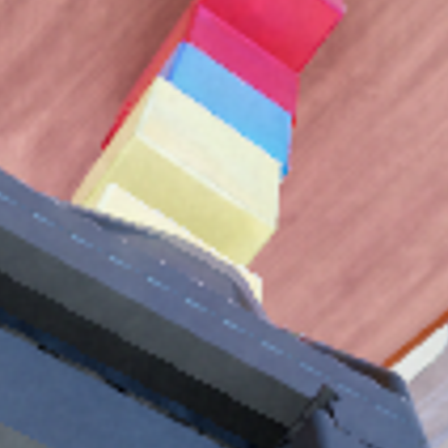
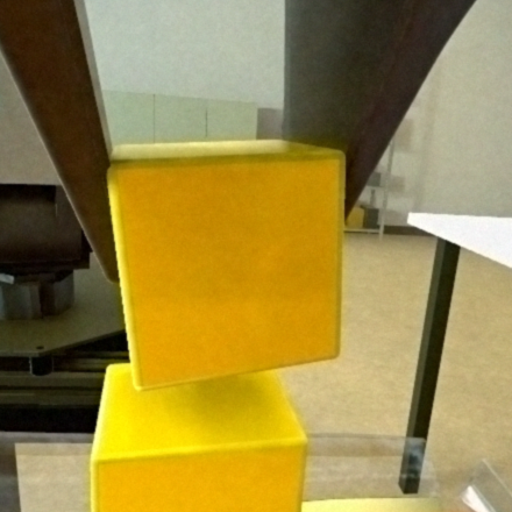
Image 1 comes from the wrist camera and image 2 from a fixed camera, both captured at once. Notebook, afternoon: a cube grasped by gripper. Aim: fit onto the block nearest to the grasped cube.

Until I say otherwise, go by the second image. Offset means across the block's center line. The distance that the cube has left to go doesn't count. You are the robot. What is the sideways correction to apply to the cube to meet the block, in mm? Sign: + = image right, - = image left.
-4.2 mm
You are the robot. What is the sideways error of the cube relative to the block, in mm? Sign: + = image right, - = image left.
+4.2 mm
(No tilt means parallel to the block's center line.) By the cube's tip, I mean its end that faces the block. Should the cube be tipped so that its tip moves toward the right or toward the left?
Its tip should move toward the left.
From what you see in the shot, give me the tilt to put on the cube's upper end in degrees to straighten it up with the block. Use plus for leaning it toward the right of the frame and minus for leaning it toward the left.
5°
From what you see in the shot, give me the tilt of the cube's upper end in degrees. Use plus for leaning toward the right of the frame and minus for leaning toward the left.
-5°
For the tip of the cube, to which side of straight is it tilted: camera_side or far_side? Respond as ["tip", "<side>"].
["tip", "far_side"]
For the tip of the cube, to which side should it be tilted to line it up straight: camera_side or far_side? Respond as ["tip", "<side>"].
["tip", "camera_side"]
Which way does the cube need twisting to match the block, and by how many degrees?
Clockwise, 2°
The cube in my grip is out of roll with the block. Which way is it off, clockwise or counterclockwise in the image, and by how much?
Counterclockwise, by 2°.
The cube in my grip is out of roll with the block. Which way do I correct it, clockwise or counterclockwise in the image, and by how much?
Clockwise, by 2°.
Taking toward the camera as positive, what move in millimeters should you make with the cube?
2.0 mm
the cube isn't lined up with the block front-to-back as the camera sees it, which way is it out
back, away from the camera
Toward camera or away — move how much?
2.0 mm toward the camera.
